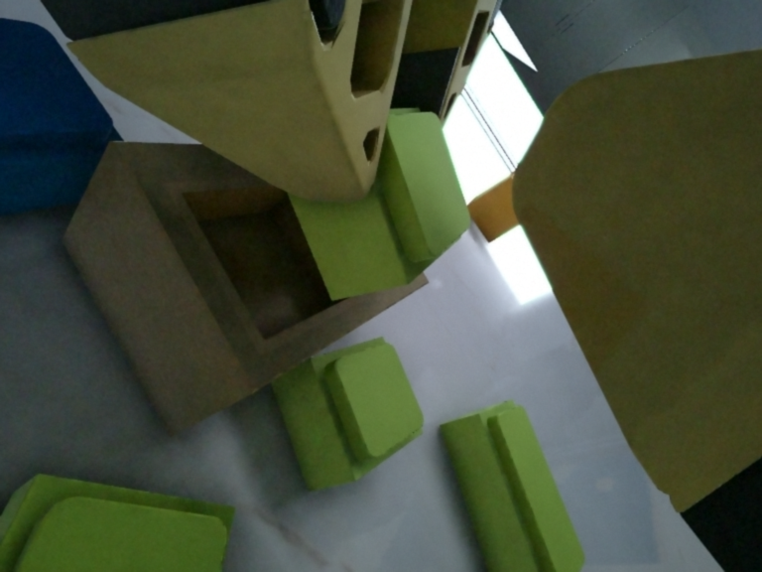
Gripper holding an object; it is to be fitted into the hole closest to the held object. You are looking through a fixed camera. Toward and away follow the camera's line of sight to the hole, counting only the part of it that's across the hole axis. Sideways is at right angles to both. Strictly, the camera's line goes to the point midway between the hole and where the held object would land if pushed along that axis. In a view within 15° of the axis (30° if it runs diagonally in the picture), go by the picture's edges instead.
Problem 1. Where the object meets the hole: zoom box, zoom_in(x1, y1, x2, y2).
zoom_in(30, 0, 500, 470)
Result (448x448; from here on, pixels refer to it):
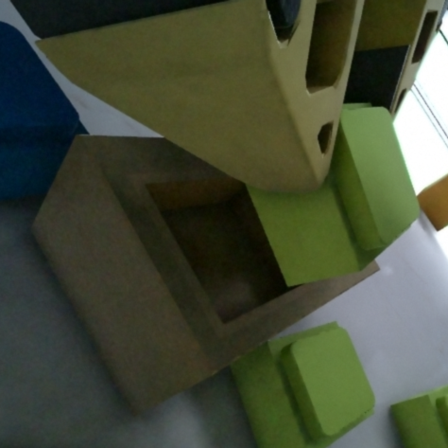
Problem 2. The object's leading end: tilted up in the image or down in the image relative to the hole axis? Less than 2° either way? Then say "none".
up
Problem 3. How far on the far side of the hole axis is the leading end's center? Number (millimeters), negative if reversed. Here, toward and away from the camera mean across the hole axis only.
+12.3
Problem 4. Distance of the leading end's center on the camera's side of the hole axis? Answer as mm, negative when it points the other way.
-12.3
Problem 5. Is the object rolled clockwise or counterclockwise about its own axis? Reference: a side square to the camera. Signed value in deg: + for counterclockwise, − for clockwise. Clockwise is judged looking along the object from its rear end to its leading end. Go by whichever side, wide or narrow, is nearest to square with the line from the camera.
+1
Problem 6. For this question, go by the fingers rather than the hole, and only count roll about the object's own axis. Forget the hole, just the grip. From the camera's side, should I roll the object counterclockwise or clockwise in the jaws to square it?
counterclockwise
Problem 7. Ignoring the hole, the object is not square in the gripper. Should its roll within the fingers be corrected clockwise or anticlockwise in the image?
Anticlockwise
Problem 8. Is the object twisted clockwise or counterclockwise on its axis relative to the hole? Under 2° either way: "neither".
counterclockwise
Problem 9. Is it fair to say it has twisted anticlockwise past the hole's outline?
Yes
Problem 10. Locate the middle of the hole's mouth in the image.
(240, 238)
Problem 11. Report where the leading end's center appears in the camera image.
(299, 202)
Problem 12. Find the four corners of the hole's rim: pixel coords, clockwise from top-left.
(143, 183), (253, 175), (313, 278), (223, 324)
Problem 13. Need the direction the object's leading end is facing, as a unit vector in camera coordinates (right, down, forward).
[-0.81, 0.17, 0.56]
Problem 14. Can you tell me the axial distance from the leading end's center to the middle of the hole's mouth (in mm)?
11.1 mm
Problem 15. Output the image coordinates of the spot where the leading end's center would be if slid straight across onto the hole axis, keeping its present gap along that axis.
(269, 213)
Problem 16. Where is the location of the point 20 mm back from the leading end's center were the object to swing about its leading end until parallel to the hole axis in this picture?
(360, 152)
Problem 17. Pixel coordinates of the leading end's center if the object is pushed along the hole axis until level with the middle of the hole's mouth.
(272, 224)
